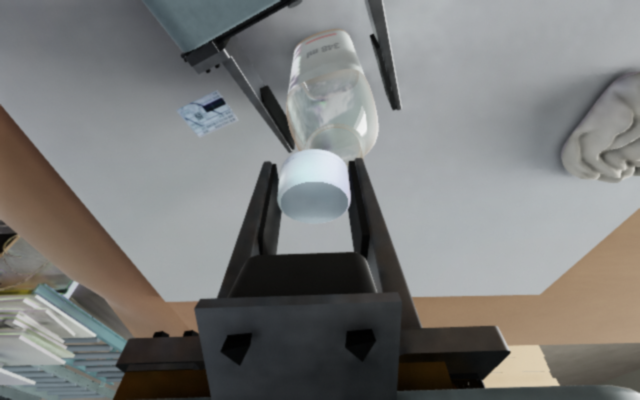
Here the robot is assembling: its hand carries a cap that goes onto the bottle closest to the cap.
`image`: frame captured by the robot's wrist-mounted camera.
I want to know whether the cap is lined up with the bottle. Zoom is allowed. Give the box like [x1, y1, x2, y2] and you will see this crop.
[230, 50, 400, 220]
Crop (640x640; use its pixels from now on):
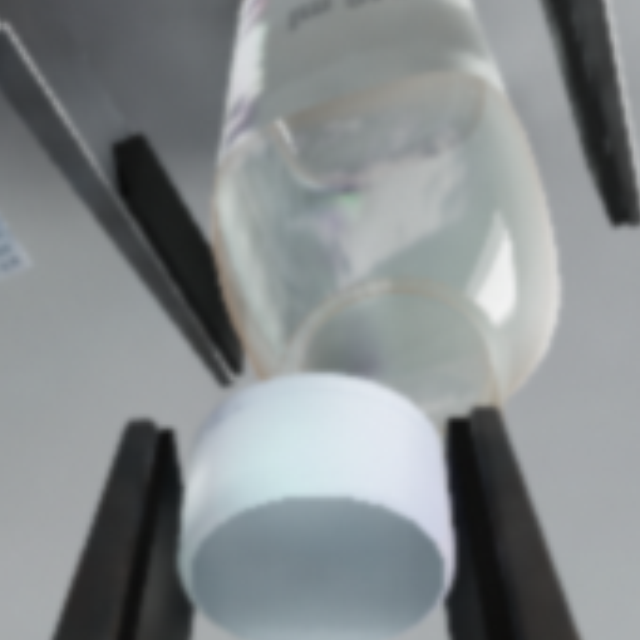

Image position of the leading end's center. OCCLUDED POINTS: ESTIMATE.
[316, 471]

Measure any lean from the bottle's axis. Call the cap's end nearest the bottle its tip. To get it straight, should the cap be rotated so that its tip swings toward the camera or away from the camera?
Away from the camera

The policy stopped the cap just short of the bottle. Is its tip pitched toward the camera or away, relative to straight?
Its tip is pitched toward the camera.

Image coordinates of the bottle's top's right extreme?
[509, 451]

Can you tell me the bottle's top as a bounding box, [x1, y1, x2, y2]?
[299, 369, 509, 534]

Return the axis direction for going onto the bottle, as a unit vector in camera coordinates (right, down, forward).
[-0.02, -0.70, 0.72]

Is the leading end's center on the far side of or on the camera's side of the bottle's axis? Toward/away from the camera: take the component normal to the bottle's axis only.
camera's side

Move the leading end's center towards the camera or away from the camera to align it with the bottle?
away

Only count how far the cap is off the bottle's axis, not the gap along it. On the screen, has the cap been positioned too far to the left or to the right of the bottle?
It has been positioned too far to the left.

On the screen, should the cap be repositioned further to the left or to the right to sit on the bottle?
It should be repositioned further to the right.

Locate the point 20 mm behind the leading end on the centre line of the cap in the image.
[317, 578]

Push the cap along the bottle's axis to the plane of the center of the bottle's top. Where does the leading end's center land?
[316, 432]

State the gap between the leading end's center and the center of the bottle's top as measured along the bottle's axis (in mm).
9.4 mm

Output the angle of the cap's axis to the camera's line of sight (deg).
46 degrees

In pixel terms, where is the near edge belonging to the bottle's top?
[401, 368]

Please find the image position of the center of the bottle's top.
[403, 457]
